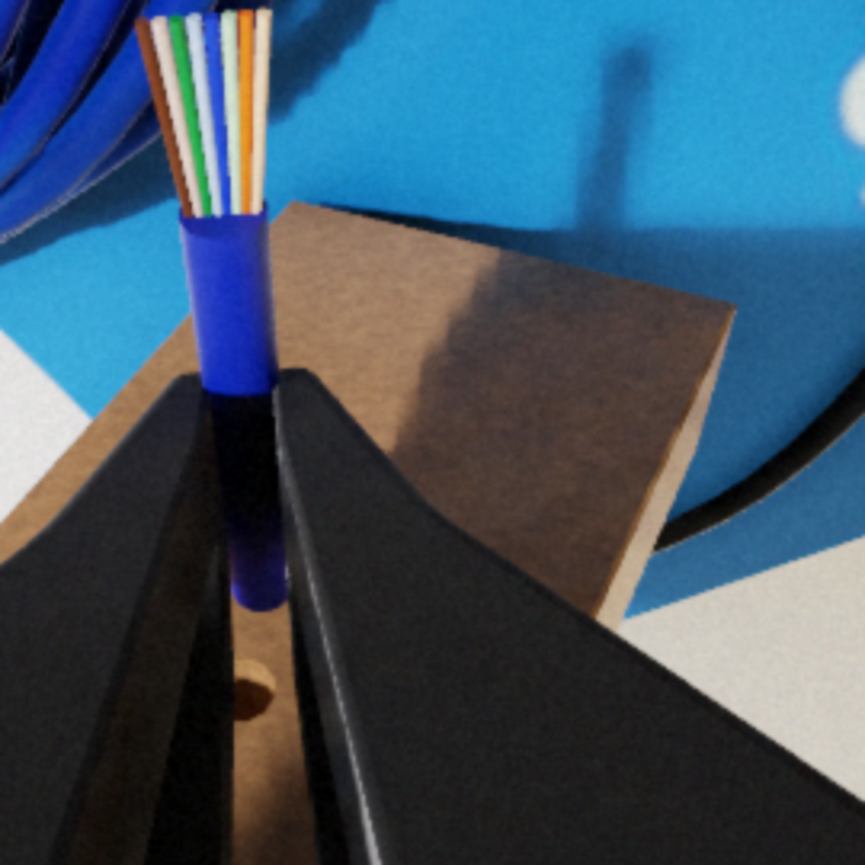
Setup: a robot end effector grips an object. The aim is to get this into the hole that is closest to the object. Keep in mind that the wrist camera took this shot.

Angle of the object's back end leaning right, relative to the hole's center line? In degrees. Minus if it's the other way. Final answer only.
+1
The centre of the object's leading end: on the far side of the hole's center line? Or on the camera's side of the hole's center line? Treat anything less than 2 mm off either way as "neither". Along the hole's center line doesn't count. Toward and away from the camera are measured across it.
neither
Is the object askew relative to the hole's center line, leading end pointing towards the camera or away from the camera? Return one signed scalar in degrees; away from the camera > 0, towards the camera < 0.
+3
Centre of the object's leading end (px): [262, 586]
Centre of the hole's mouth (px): [237, 689]
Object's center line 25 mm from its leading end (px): [242, 397]
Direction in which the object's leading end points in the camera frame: [0.06, 0.61, 0.79]
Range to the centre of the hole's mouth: 11.8 cm
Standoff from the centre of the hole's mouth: 14.4 mm
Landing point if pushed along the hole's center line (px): [274, 671]
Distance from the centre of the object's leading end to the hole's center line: 4.3 mm
